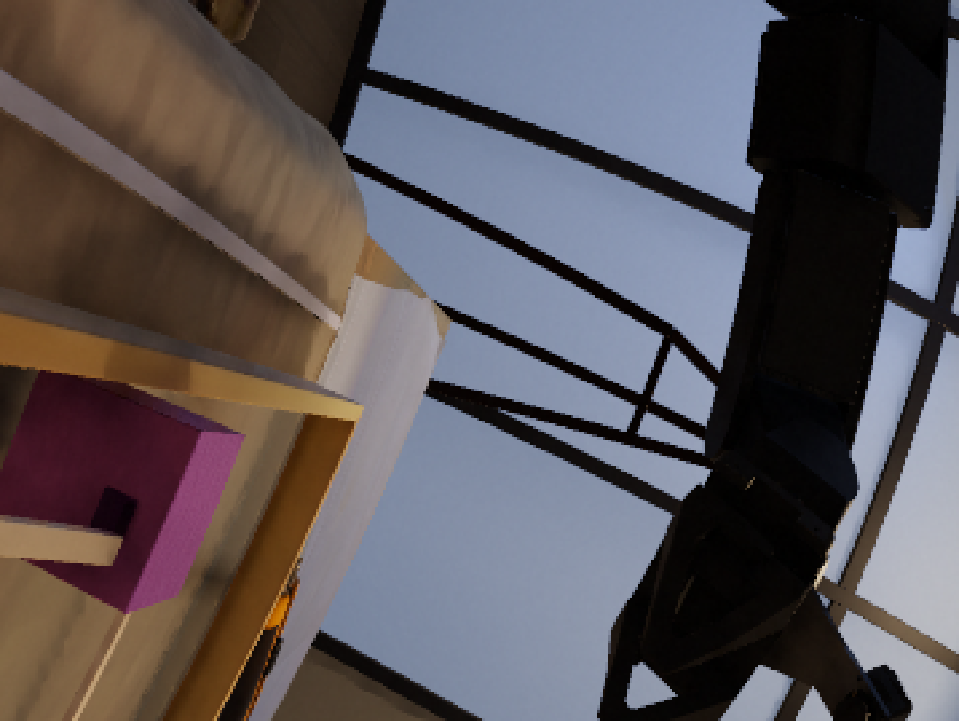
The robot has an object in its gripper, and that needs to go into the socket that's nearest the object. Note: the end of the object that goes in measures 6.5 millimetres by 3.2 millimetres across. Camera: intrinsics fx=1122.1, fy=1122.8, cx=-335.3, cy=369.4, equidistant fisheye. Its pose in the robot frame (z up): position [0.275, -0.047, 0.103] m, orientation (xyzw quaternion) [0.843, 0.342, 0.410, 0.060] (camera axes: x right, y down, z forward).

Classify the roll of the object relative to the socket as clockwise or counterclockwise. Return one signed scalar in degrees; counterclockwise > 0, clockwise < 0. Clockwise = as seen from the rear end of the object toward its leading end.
1

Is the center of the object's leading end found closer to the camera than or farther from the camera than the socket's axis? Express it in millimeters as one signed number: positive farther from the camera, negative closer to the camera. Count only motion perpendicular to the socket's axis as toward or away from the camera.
-1

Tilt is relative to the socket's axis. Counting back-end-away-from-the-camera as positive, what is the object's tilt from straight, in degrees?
4 degrees

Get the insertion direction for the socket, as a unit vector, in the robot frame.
[0.86, 0.50, 0.00]

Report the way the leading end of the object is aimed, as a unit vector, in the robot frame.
[0.87, 0.47, 0.11]

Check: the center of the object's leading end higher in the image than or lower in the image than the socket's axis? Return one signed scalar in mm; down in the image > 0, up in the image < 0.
5

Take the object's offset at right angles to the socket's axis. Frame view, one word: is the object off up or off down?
down

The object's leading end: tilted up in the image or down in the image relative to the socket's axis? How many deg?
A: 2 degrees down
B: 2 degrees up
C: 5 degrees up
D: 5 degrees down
D

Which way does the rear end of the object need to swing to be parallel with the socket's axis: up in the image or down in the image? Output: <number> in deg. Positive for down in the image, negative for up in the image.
5

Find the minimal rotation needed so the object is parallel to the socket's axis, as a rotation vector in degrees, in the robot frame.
[-3, 6, 2]

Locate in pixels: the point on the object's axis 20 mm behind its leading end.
[60, 546]

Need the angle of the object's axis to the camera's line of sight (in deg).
26

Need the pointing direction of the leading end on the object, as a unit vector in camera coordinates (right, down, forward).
[0.75, 0.15, 0.65]

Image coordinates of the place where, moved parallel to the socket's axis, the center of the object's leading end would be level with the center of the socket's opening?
[118, 547]
